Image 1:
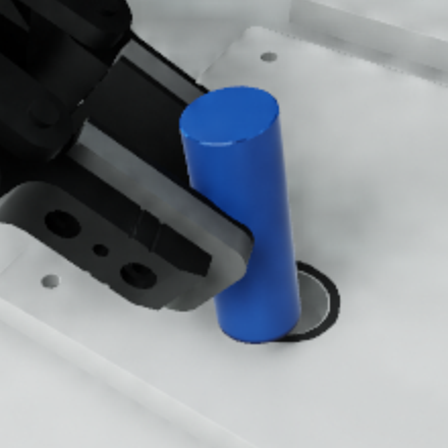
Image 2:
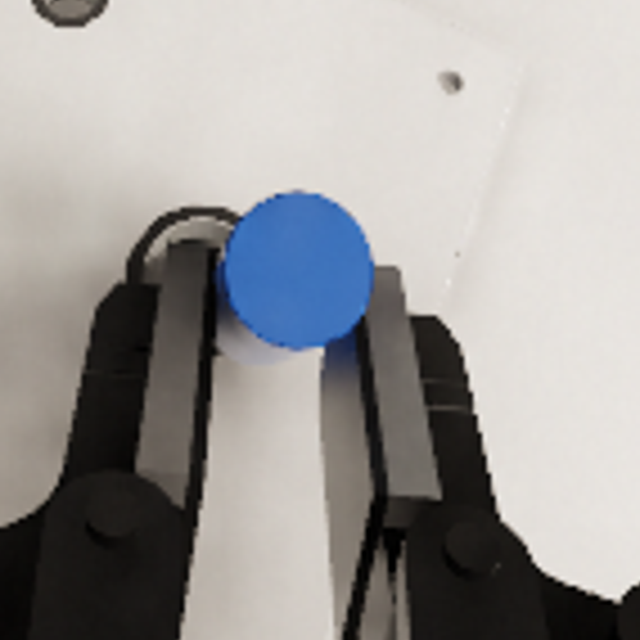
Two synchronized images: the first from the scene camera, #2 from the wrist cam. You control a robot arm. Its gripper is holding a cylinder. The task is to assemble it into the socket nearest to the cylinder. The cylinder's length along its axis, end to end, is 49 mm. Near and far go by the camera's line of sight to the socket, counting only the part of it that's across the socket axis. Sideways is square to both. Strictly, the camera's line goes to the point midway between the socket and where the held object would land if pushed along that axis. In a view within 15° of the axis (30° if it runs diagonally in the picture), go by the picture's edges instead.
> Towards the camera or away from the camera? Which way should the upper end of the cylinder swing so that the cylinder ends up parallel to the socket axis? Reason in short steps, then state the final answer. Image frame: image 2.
If it were straight, the cylinder would be seen about 16° from end-on
It's seen about 6° from end-on
Its upper end leans 16 - 6 = 10° towards the camera, so its leading end points away from the camera
Answer: away
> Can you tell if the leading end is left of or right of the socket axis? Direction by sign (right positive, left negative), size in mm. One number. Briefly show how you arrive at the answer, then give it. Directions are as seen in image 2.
Leading end at (259, 305), socket at (203, 278)
Gap along the axis ≈ 3.4 mm
Pushed straight in, it lands at (255, 311)
Its miss has a component of 61.1 px right
Scale that way ≈ 7.07 px/mm
Offset = 61.1 / 7.07 = 8.6 mm
Answer: 8.6
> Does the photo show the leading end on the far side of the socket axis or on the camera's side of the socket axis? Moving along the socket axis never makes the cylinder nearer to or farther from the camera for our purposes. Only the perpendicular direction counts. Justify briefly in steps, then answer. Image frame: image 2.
Image 2: leading end at (259, 305), socket at (203, 278)
Image 1: leading end at (258, 315), socket at (284, 300)
Let g be the gap along the axis, d the offset away from image 2's camera, and s the offset to the right in image 2
s ≈ 8.6 mm
In image 2 it looks -0.4 mm out along the axis: 0.28 g + 0.96 d - 0.08 s = -0.4
In image 1 it looks -3.6 mm out along the axis: 0.64 g - 0.34 d - 0.69 s = -3.6
Solving: g = 3.3 mm, d = -0.7 mm
Answer: camera's side
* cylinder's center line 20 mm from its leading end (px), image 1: (247, 242)
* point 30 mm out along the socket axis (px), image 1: (299, 195)
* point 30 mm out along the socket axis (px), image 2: (230, 212)
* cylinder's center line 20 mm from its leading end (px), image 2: (272, 292)
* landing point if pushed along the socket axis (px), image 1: (257, 325)
